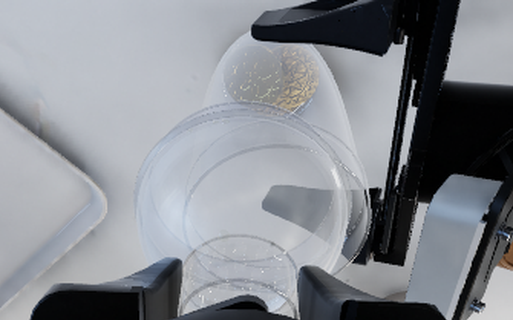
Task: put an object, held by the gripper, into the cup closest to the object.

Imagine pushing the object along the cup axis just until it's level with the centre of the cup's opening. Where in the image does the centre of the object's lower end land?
(242, 188)

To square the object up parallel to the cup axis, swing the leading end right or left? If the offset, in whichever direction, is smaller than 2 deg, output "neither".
neither

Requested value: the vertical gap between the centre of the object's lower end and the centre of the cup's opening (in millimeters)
2

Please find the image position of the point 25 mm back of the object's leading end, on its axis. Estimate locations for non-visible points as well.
(240, 228)

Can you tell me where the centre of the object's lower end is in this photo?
(242, 191)

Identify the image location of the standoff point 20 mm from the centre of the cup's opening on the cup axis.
(276, 258)

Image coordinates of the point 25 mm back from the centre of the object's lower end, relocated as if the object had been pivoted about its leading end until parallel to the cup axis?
(240, 229)

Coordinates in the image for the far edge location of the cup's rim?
(273, 291)

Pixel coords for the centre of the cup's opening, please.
(275, 228)

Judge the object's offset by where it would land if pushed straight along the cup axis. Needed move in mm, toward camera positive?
-22 mm

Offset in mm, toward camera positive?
22 mm

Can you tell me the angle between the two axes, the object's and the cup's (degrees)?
1
